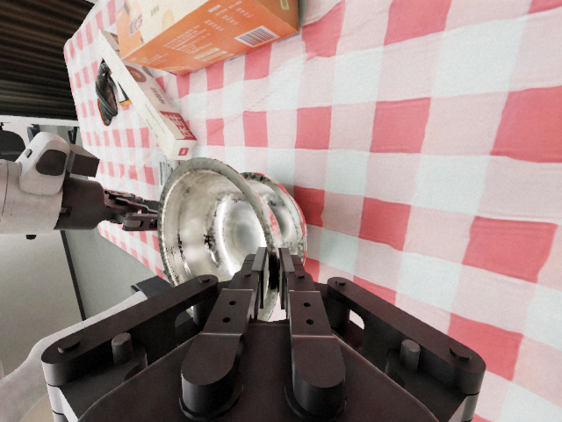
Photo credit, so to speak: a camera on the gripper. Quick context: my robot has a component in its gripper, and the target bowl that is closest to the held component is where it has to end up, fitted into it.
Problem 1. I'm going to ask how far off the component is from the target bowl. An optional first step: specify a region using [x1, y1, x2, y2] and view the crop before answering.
[100, 60, 410, 370]
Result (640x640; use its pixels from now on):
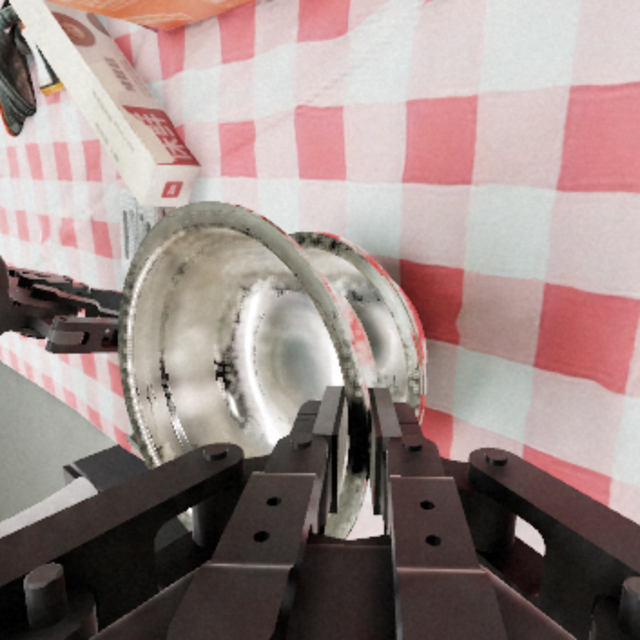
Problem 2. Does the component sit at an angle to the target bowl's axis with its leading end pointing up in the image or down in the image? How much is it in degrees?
Down, 1.6°
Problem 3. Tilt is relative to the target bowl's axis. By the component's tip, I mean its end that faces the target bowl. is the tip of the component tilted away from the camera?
yes
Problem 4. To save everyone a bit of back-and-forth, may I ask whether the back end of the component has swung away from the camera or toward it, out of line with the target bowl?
Toward
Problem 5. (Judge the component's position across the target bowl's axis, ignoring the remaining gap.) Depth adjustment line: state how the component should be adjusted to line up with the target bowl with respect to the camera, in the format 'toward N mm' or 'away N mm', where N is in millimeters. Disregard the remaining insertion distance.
away 32.8 mm
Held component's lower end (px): (302, 365)
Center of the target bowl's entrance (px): (315, 358)
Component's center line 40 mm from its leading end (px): (225, 390)
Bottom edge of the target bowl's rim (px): (355, 467)
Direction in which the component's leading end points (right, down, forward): [0.58, -0.14, 0.80]
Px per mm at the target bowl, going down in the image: 1.9
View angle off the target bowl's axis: 49.5°
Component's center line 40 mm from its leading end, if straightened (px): (221, 395)
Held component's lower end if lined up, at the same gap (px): (260, 379)
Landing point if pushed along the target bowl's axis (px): (358, 344)
